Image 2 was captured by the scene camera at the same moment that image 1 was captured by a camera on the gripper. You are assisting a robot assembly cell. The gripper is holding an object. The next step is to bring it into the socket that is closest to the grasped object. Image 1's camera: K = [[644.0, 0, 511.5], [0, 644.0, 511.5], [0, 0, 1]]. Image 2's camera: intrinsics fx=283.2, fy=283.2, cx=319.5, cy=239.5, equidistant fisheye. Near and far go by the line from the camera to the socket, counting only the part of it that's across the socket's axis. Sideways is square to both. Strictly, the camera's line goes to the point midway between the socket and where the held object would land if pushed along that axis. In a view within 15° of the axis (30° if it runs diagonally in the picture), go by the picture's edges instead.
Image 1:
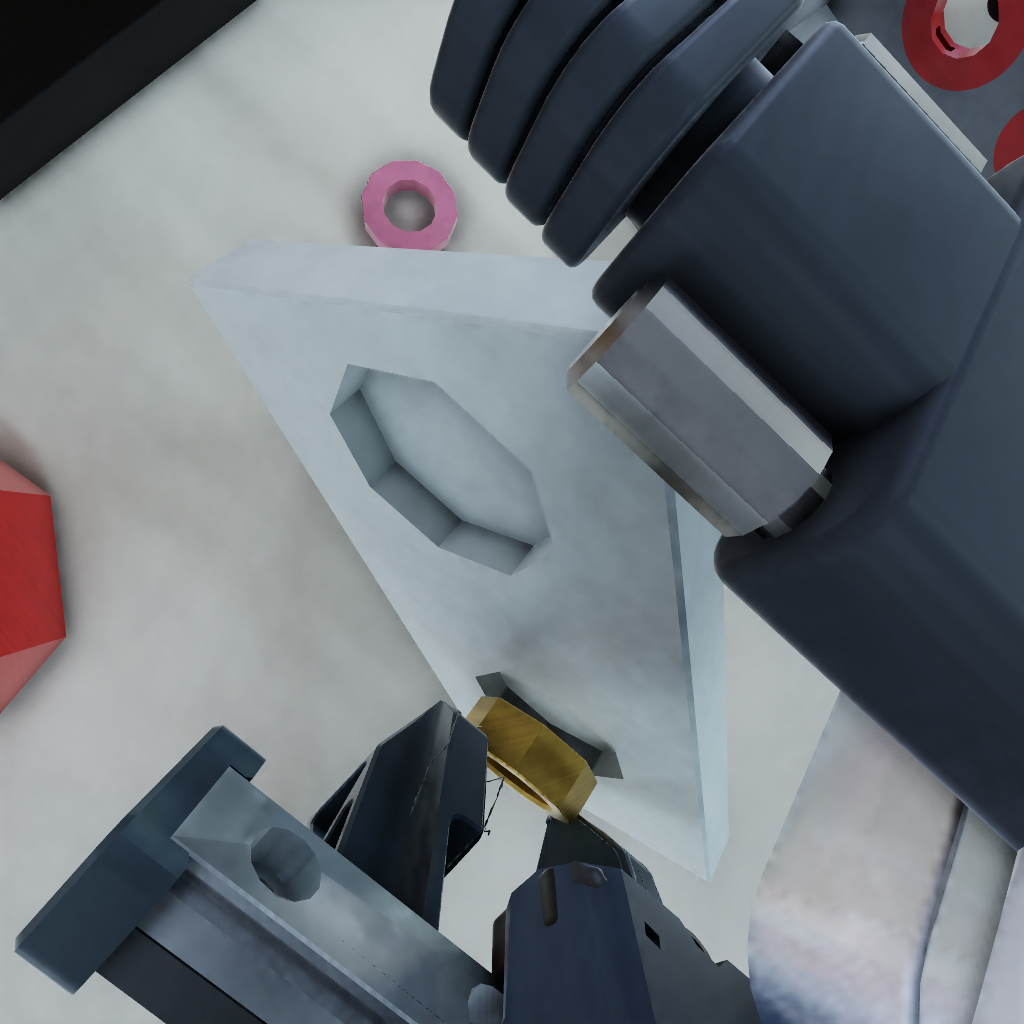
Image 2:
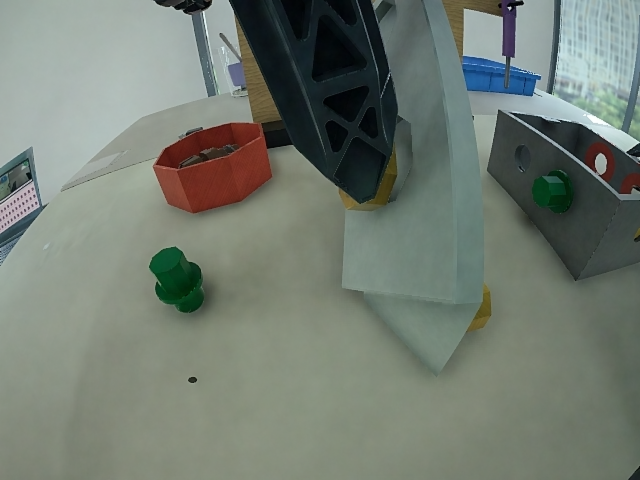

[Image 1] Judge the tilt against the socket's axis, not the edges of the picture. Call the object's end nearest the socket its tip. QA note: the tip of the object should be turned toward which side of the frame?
Left

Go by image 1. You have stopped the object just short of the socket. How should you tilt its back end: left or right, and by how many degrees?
Right, 2°

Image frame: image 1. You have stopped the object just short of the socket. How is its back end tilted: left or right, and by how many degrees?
Left, 2°

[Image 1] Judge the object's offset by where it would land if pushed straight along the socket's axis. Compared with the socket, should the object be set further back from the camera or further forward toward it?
Further forward

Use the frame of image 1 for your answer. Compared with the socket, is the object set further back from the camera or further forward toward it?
Further back

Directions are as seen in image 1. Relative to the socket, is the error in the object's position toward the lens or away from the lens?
Away from the lens

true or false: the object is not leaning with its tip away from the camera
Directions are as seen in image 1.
true

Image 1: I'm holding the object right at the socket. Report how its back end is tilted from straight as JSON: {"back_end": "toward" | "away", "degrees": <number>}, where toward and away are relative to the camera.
{"back_end": "away", "degrees": 5}
